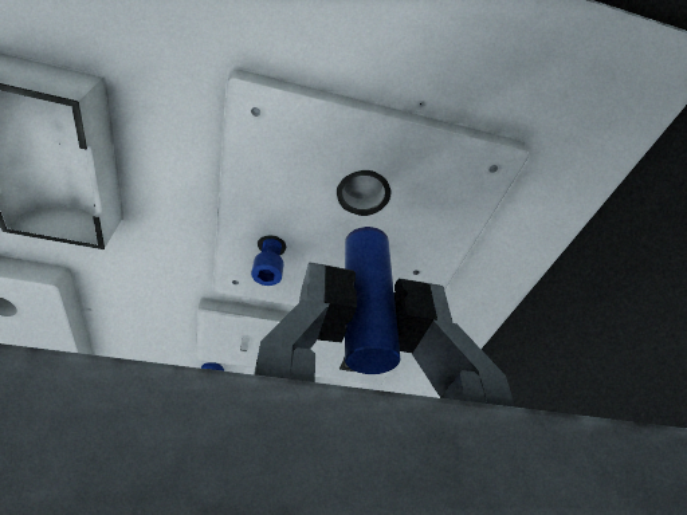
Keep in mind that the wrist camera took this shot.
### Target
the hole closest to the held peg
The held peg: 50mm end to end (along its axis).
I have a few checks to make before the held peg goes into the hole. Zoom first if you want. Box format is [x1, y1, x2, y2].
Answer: [230, 100, 550, 420]
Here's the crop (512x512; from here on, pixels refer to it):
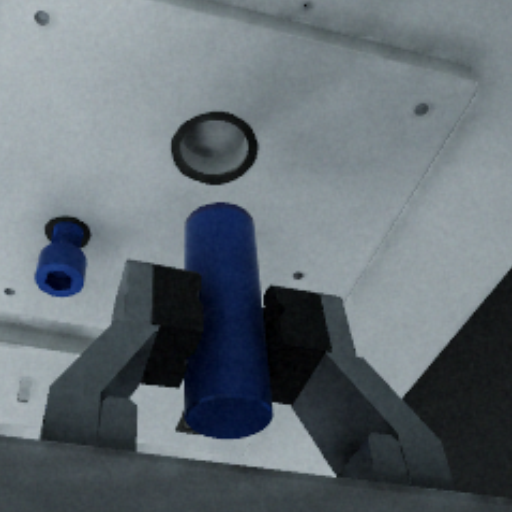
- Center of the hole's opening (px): (214, 149)
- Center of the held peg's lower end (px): (219, 226)
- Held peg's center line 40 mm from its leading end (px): (226, 374)
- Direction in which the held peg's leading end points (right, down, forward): [0.00, -0.73, 0.68]
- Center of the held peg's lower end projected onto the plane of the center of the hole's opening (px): (216, 165)
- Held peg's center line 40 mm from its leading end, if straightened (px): (225, 368)
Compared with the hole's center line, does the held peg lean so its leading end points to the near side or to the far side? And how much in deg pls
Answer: Near side, 3°
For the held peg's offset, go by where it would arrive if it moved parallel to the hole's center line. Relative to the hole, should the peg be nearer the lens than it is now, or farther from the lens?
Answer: Nearer
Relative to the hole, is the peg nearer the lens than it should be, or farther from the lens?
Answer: Farther
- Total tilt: 3°
